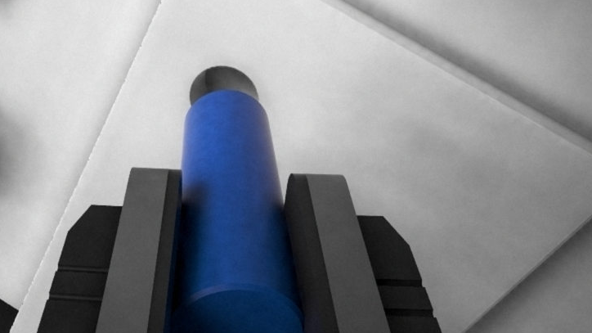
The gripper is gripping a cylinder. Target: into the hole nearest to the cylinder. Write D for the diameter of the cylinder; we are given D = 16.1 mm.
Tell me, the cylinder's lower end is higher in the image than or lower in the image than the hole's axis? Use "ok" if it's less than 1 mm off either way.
Higher
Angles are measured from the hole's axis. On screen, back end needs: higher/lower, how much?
Higher, 5°
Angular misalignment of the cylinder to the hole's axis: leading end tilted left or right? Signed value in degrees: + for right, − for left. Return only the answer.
-15
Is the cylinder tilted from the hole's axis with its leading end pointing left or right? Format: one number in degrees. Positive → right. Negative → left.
-15
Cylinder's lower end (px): (226, 126)
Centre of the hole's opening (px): (223, 100)
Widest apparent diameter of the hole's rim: 70 px
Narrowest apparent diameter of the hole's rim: 63 px
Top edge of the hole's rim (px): (224, 66)
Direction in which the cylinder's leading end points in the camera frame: [0.04, -0.50, 0.87]
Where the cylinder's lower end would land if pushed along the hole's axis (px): (254, 78)
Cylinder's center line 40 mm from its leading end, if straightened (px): (154, 248)
